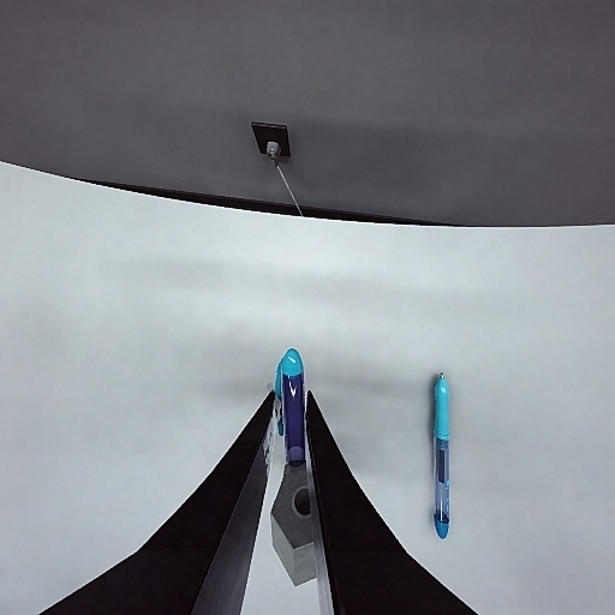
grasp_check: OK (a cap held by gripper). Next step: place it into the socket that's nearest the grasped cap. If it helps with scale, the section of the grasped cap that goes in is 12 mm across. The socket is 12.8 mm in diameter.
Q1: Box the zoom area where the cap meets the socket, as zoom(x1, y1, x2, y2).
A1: zoom(180, 350, 390, 560)
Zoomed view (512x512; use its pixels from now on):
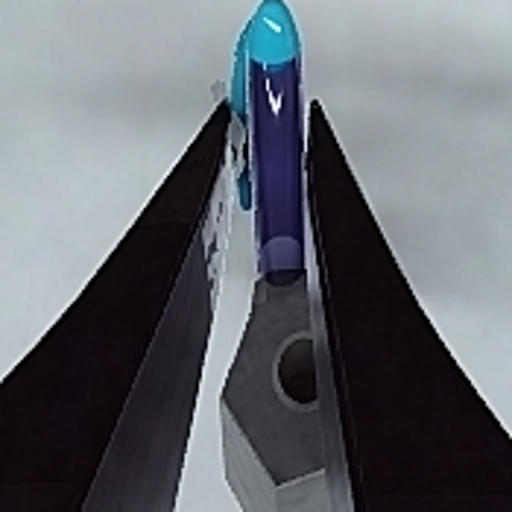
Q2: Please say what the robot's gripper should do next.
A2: Swing the cap's rear end 4 deg farther from the camera, pivoting on its leading end. Shift the cap 4.6 mm right and 1.8 mm closer to the camera. Then guide it straight in.
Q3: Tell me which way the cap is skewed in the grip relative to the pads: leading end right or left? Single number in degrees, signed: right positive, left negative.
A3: 1
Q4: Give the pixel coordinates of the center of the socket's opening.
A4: (304,368)
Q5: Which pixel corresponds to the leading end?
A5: (282,259)
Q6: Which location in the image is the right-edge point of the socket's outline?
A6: (331,366)
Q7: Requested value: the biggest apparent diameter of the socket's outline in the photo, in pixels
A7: 65 px
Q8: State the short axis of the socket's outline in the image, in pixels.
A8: 53 px
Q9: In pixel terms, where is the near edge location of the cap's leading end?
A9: (282,287)
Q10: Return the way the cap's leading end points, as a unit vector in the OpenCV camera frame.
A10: [0.01, 0.96, 0.28]
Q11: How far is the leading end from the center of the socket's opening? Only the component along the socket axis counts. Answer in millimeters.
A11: 30.9 mm
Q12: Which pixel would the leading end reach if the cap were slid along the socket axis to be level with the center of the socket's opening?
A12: (285,361)
